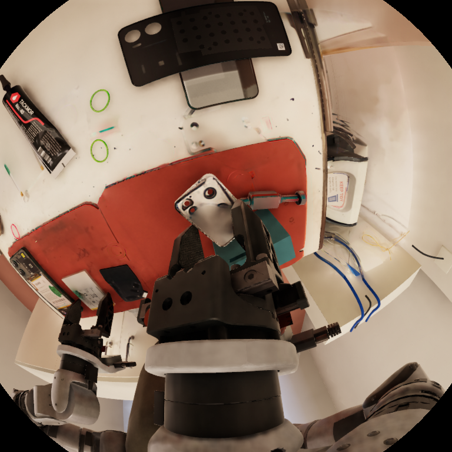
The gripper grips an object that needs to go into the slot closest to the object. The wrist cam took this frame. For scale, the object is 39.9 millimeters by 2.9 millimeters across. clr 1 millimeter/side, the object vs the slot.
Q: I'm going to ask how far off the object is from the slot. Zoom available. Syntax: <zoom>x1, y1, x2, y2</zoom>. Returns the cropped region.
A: <zoom>150, 130, 310, 290</zoom>
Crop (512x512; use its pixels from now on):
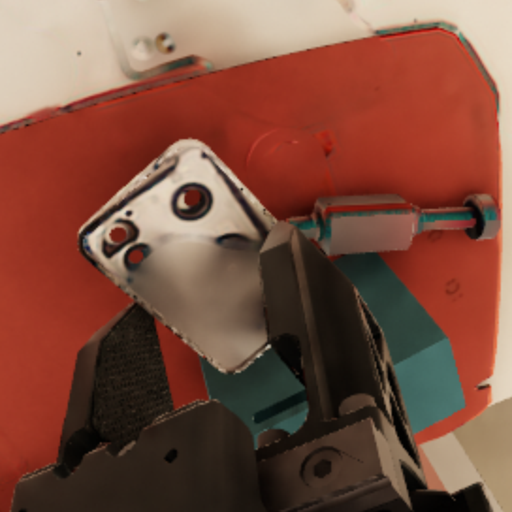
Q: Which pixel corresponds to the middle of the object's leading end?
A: (283, 333)
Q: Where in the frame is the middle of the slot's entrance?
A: (314, 390)
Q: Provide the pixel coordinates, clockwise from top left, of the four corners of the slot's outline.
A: (251, 414), (372, 355), (377, 364), (255, 425)
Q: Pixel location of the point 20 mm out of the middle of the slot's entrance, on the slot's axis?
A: (291, 345)
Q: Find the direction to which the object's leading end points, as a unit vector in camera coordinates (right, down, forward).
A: [0.60, 0.57, 0.57]
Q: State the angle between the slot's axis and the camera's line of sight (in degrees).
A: 46.3
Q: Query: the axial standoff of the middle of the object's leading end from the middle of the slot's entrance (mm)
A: 25
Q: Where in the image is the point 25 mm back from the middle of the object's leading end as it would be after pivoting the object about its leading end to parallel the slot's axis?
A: (247, 266)
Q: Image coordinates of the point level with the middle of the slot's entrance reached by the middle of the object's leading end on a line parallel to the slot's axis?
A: (312, 390)
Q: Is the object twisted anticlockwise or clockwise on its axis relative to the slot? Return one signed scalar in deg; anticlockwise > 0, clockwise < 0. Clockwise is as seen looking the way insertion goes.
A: 3.9
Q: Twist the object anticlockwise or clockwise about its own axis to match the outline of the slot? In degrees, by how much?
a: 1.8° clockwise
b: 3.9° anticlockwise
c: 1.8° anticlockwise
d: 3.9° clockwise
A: d
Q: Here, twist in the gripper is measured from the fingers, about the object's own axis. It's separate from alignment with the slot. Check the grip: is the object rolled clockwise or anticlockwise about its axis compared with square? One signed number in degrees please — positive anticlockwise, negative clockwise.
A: 15.0
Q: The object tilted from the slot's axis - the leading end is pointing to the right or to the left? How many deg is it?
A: 14.1° right
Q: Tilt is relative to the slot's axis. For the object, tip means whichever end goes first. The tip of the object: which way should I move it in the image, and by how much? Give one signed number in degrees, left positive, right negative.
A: 14.1°
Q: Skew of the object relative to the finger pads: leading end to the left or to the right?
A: Right
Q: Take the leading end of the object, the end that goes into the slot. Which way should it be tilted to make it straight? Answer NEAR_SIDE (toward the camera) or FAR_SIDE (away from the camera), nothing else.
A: NEAR_SIDE
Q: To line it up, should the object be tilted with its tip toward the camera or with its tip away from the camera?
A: Tilt it 3.0° with its tip toward the camera.
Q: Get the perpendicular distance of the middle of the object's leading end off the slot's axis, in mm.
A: 1
